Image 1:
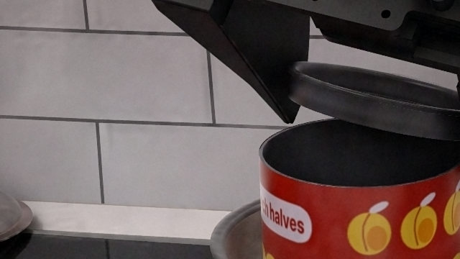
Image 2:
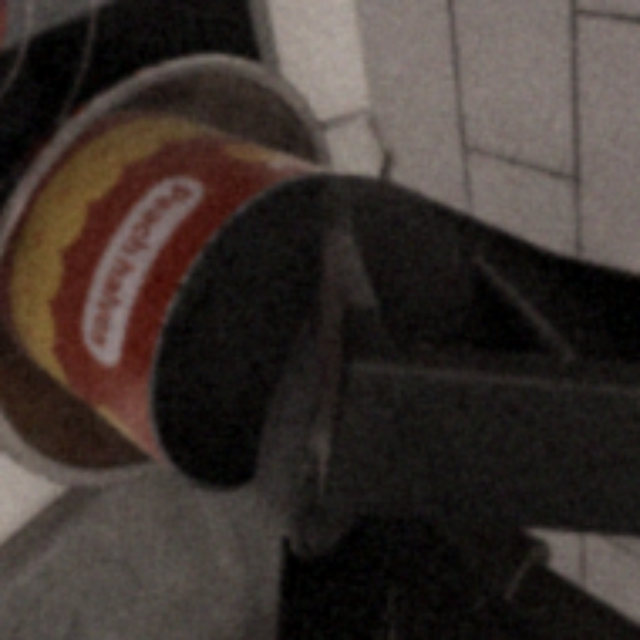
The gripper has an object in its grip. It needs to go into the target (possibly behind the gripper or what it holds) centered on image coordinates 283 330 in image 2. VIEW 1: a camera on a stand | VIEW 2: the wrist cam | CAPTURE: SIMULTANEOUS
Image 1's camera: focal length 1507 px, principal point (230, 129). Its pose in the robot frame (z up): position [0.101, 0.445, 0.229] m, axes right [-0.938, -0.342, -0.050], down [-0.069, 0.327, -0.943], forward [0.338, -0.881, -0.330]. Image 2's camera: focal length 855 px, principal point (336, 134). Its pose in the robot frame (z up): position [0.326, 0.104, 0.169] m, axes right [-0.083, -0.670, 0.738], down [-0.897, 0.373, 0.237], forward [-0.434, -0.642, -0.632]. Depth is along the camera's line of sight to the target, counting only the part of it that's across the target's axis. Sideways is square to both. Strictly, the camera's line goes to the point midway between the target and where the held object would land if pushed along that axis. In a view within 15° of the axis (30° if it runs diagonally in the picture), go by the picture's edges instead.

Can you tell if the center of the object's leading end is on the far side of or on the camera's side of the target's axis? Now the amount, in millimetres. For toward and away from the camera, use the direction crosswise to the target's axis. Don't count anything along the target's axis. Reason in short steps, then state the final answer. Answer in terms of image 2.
Image 2: leading end at (339, 365), target at (283, 330)
Image 1: leading end at (383, 116), target at (362, 151)
Let g be the gap along the axis, d the offset away from image 2's camera, and s the offset downward in image 2
s ≈ 0.7 mm
In image 2 it looks 12.7 mm out along the axis: 0.8 g + 0.61 d = 12.7
In image 1 it looks 6.8 mm across the axis (right is positive): 0.92 d + 0.39 s = 6.8
Solving: g = 10.5 mm, d = 7.1 mm
Answer: Far side, 7.1 mm
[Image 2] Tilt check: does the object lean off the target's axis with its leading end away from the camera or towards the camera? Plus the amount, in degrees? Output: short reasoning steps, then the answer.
Leading end at (339, 365)
10 mm back along its center line: (386, 386)
If it were straight, that would be at (379, 387)
The difference has a component of 7.6 px away from the camera
At about 2.72 px/mm, that's 7.6 / 2.72 = 2.8 mm
Its rear end leans asin(2.8 / 10) = 16° that way, so its leading end points towards the camera
Answer: Towards, 16°
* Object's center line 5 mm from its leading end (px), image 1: (386, 101)
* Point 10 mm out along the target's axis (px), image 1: (361, 121)
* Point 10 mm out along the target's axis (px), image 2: (320, 350)
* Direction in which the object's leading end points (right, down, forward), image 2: [-0.87, -0.30, 0.38]
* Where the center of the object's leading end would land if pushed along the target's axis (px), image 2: (300, 344)
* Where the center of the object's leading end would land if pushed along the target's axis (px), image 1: (383, 148)
